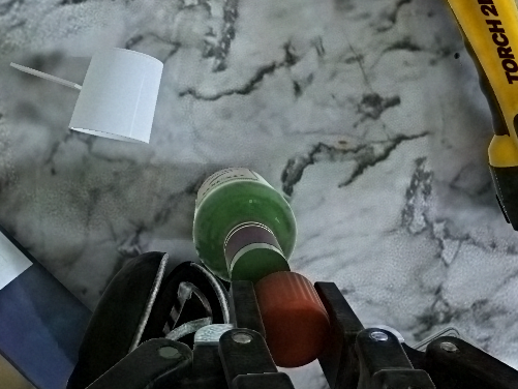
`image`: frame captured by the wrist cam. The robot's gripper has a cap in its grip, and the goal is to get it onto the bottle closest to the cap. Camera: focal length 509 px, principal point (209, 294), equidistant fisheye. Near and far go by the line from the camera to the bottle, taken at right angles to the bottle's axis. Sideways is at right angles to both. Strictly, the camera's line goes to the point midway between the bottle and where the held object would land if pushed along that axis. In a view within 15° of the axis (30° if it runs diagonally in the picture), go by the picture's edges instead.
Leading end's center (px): (282, 303)
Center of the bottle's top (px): (261, 277)
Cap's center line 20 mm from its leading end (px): (293, 333)
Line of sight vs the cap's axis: 28°
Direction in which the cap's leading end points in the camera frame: [-0.03, -0.43, 0.90]
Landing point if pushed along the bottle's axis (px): (280, 298)
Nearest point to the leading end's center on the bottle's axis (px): (262, 282)

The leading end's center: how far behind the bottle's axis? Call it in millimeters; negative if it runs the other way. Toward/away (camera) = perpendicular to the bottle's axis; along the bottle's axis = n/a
9.4

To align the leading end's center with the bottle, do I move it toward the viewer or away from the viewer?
Toward

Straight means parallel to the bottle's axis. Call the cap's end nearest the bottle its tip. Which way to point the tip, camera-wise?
Away from the camera.
